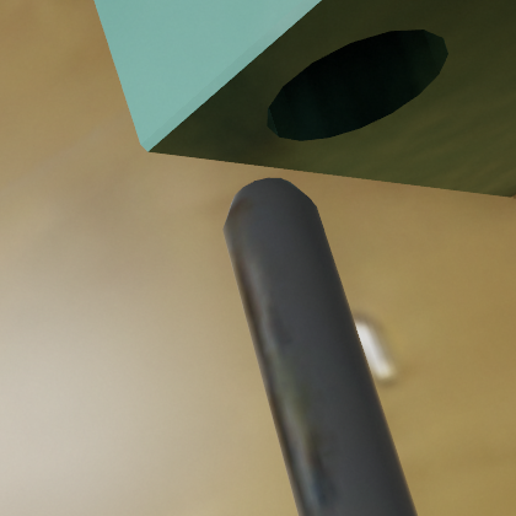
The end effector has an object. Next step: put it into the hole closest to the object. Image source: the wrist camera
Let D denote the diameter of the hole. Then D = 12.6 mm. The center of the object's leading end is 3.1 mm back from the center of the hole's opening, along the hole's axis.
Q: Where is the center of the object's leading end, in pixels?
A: [263, 200]
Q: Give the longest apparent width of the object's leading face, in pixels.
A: 86 px
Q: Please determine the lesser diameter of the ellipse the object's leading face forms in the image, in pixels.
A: 52 px
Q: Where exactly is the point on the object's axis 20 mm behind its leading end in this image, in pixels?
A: [336, 447]
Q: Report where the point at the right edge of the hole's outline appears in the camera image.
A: [448, 53]
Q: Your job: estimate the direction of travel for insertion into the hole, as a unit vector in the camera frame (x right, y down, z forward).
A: [-0.31, -0.95, 0.08]
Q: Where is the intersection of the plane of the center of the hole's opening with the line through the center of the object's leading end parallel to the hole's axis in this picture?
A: [250, 162]
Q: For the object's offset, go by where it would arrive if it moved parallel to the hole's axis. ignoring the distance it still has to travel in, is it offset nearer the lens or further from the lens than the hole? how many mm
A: further from the lens, 4.6 mm
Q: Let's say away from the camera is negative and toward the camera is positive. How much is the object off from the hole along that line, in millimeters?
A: -4.6 mm
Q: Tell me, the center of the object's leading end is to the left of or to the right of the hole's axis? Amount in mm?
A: Left, 8.6 mm
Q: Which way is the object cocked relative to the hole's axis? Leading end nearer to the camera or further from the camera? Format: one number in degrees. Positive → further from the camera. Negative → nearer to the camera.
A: 16
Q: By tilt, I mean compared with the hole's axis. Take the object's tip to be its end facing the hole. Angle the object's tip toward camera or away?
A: toward
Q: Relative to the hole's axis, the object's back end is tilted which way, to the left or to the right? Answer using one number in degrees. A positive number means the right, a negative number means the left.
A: 0
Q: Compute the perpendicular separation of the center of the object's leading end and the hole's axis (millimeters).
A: 9.8 mm
